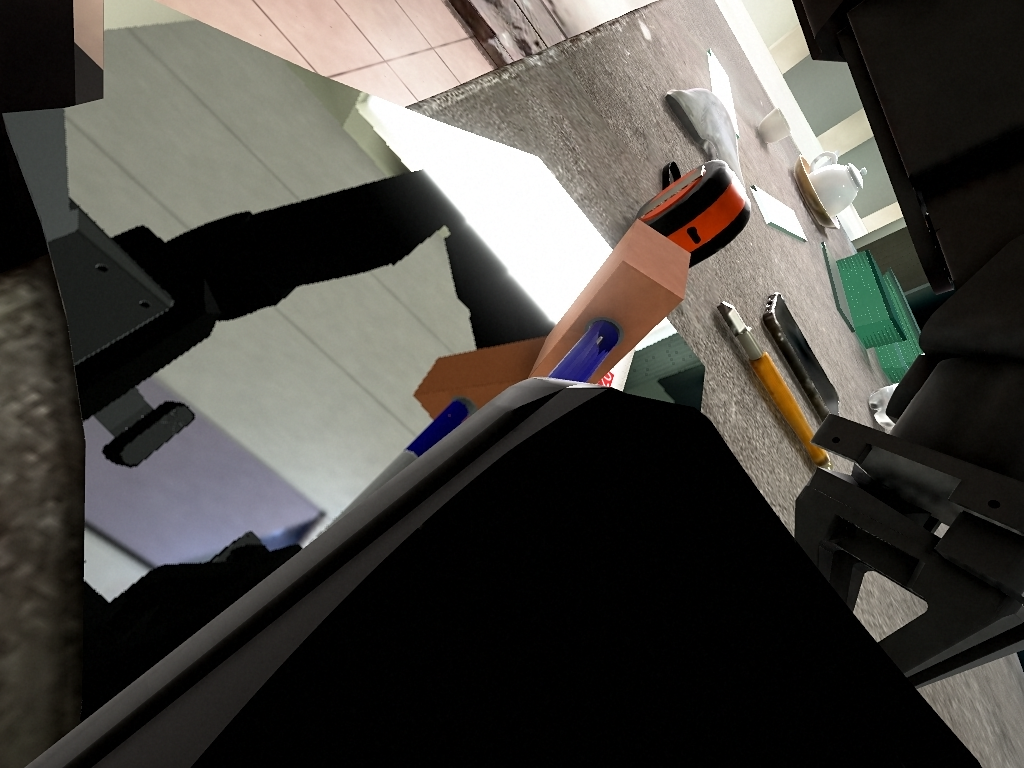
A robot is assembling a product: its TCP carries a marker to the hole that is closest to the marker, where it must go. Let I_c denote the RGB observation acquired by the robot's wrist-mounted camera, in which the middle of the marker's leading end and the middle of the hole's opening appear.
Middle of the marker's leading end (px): (604, 334)
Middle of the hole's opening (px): (603, 333)
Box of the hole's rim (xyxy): [588, 320, 620, 345]
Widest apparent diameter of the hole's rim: 32 px
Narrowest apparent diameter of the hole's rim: 25 px
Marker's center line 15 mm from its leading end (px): (585, 357)
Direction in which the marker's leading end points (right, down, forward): [0.53, -0.55, 0.65]
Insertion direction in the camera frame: [0.33, -0.68, 0.65]
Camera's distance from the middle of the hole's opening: 15.8 cm
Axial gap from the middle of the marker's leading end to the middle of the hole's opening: 0.0026 m
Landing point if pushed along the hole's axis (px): (606, 329)
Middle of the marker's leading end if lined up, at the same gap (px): (602, 337)
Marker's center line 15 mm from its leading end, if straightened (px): (594, 363)
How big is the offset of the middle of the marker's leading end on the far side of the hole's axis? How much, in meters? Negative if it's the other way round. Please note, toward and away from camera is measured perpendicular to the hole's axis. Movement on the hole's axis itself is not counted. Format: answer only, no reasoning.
-0.0017
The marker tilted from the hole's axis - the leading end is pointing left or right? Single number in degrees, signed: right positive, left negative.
13
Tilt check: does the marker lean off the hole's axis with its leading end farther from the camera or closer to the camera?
Farther
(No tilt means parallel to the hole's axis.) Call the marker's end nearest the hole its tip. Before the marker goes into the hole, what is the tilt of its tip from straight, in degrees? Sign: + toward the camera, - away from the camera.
-4°
